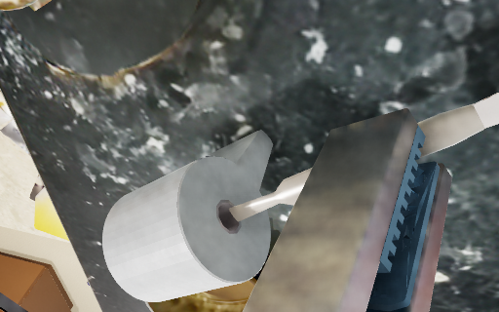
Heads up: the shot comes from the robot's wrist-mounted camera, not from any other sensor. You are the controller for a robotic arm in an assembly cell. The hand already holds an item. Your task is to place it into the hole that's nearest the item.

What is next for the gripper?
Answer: Swing the item's rear end 6 deg nearer to the camera, pivoting on its leading end. Shift the item 1.5 mm further from the camera. Then slide it straight in.
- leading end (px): (233, 215)
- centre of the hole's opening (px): (229, 216)
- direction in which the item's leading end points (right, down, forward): [-0.78, 0.37, 0.51]
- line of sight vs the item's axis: 55 deg
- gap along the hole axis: 3.5 mm
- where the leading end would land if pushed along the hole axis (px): (226, 217)
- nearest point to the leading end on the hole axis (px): (236, 213)
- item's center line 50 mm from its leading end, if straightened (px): (364, 168)
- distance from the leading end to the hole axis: 1.5 mm
